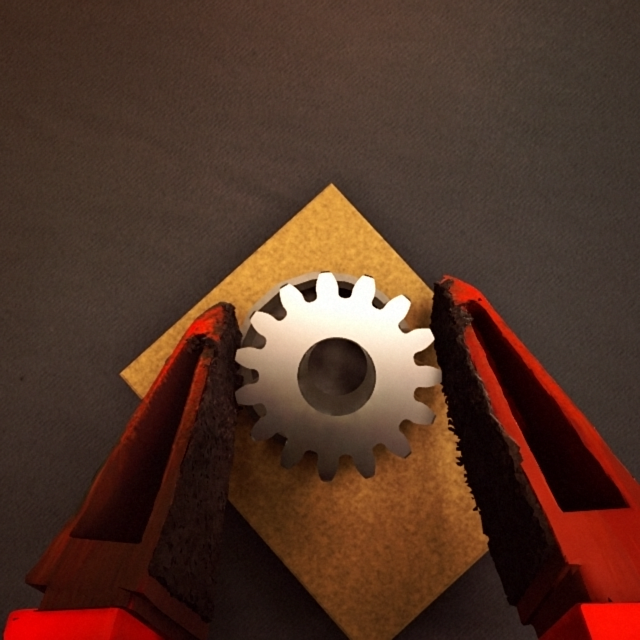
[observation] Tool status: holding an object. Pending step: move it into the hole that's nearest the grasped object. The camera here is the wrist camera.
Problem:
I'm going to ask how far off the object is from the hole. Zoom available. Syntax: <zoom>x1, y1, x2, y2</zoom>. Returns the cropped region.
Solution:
<zoom>120, 150, 460, 490</zoom>
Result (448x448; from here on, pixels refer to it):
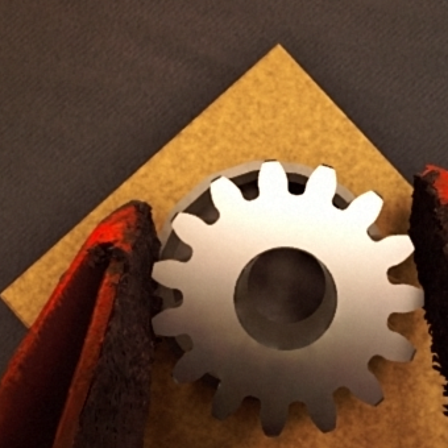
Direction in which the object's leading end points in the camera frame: [0.05, 0.01, 1.00]
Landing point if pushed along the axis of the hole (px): (286, 283)
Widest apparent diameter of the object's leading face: 219 px
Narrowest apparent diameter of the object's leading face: 216 px

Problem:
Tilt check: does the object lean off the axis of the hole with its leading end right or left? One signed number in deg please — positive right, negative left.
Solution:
1.2

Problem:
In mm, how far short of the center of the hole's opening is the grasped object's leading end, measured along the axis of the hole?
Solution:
Unclear when looking along the axis: about 0 to 8 mm. A side view would help.
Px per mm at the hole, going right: 5.1
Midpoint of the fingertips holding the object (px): (281, 231)
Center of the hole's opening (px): (268, 279)
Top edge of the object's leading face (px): (286, 174)
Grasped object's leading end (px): (286, 284)
